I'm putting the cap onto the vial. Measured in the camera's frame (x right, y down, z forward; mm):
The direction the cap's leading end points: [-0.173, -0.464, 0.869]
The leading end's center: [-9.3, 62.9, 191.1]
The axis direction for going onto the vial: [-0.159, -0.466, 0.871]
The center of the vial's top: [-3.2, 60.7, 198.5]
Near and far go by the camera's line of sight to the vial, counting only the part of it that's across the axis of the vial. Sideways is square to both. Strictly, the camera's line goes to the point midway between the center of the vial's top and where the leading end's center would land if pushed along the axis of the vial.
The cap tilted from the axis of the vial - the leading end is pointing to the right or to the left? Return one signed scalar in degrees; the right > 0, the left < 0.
-1
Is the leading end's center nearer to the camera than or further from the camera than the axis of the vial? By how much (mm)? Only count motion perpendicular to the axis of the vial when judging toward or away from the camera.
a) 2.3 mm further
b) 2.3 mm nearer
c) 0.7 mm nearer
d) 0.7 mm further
b
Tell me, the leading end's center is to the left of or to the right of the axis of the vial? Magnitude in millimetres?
left, 7.0 mm
